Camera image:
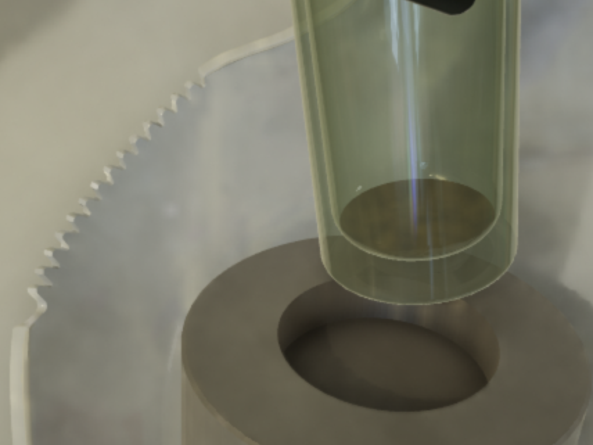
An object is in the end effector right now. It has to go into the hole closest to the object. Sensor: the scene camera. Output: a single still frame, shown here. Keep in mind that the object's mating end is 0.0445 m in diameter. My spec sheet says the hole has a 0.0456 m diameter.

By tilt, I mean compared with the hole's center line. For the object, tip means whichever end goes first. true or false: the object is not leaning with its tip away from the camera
false
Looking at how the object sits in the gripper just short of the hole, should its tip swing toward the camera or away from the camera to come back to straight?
Its tip should swing 3° toward the camera.
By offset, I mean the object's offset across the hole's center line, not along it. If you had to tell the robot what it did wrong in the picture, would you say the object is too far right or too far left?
I'd say it's too far right.
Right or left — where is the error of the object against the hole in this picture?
Right
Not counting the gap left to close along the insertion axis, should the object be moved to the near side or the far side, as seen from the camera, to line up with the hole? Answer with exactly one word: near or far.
near
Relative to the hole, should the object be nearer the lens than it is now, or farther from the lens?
Nearer
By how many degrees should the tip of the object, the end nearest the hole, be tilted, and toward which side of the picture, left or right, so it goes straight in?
10° to the left
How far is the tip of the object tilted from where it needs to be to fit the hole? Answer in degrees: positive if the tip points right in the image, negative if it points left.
+10°
